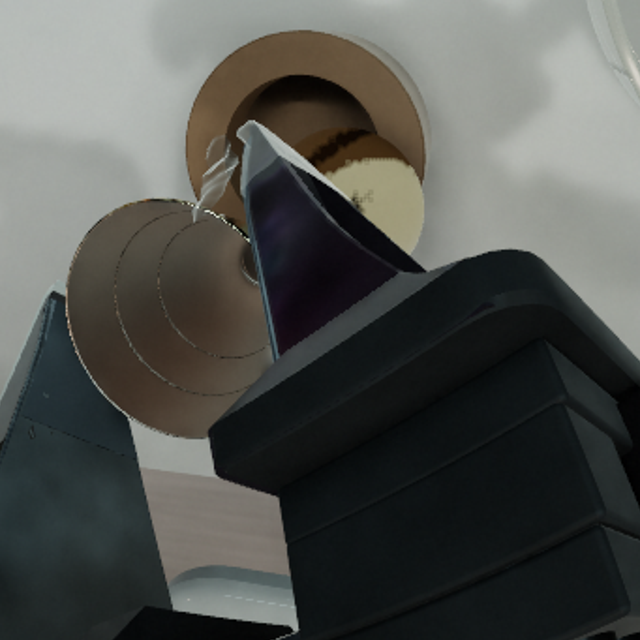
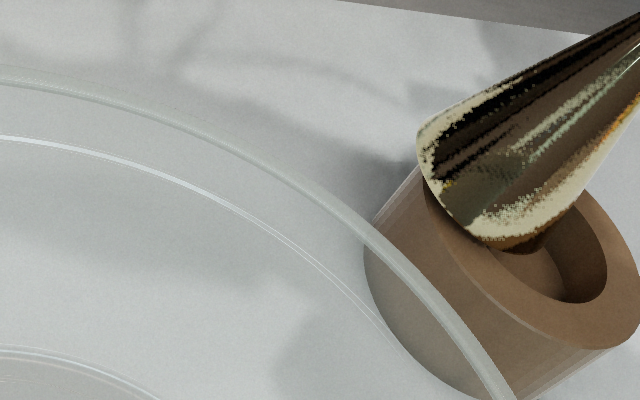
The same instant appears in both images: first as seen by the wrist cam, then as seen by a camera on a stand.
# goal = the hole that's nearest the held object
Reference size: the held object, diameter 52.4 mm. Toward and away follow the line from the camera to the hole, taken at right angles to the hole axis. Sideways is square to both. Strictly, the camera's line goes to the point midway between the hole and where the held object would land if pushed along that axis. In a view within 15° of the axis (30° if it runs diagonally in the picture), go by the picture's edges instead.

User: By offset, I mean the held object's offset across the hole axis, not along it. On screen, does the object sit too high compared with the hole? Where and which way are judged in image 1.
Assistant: No

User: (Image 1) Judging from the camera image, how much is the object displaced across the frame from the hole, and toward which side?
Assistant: 15.9 mm toward the right

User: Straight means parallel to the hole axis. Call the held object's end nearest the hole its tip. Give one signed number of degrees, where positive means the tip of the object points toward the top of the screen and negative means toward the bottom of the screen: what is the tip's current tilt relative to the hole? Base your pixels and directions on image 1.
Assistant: -4

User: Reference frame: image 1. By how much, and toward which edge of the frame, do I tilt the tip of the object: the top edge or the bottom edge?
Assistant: 4° toward the top edge

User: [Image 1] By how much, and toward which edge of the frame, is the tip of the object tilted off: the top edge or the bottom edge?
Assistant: 4° toward the bottom edge

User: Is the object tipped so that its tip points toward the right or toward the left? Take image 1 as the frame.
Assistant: Its tip points toward the right.

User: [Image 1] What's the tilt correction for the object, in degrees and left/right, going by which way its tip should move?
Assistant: 4° left

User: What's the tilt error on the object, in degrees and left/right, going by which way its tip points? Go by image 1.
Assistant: 4° right
